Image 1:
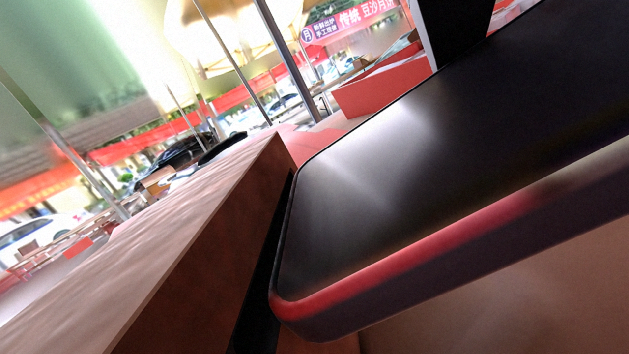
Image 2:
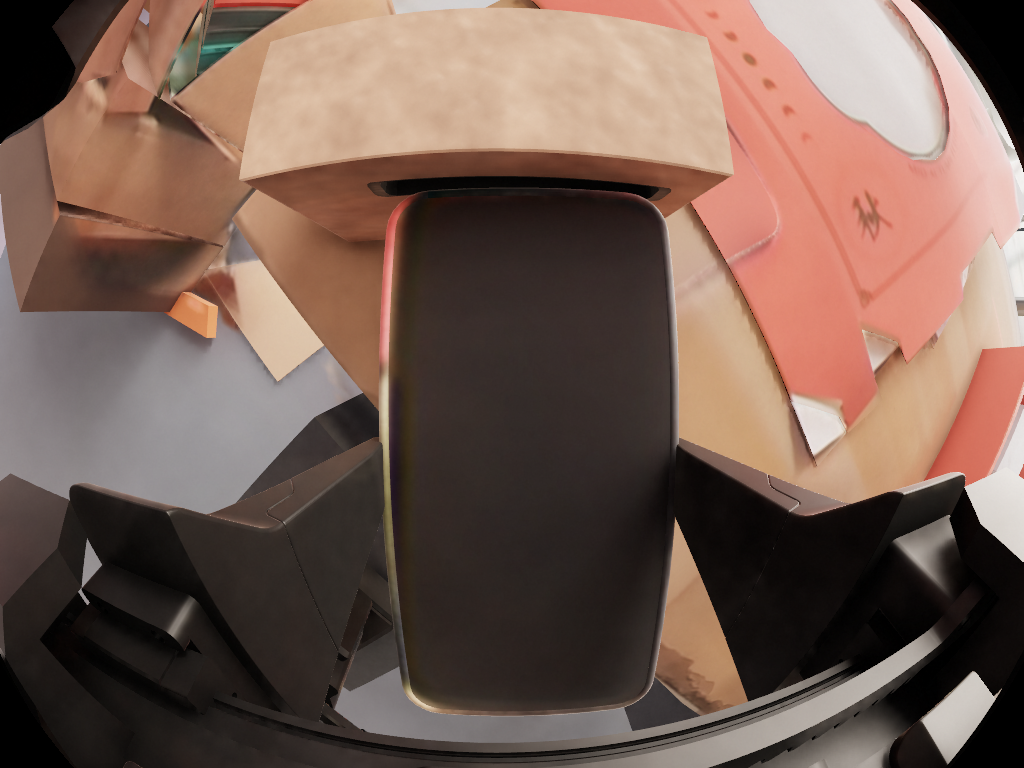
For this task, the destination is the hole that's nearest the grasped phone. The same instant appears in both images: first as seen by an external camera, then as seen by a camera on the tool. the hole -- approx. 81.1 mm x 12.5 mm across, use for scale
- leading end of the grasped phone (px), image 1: (292, 226)
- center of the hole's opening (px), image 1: (283, 232)
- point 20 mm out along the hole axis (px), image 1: (340, 209)
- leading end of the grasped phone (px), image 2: (527, 193)
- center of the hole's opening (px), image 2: (521, 184)
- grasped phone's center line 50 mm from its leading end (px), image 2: (530, 365)
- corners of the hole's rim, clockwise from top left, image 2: (377, 182), (662, 187), (647, 200), (388, 196)
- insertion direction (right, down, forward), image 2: [0.00, -0.99, -0.13]
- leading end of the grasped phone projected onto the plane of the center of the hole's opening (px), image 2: (527, 185)
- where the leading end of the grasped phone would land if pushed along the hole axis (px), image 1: (284, 229)

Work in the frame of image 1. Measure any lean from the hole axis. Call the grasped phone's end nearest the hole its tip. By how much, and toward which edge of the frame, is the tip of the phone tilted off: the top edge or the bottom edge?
8° toward the bottom edge

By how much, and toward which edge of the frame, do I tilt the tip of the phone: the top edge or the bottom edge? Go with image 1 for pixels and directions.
8° toward the top edge

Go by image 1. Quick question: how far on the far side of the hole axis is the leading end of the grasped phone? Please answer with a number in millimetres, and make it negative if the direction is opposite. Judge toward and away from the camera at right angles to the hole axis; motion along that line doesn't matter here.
1.7

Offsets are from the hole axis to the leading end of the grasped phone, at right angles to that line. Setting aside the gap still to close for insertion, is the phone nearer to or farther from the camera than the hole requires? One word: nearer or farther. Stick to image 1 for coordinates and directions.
farther

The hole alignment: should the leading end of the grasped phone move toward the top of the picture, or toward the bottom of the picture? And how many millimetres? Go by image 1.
down, 0.8 mm

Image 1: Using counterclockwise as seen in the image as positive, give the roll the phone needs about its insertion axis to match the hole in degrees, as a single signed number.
-2

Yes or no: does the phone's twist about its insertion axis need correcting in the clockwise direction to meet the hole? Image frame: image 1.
Yes

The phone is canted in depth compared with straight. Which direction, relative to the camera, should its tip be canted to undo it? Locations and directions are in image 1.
Toward the camera

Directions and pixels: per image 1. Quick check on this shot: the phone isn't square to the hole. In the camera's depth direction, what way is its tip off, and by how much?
Away from the camera, 5°

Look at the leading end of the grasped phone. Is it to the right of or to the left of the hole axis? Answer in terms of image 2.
right

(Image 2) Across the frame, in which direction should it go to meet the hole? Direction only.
left
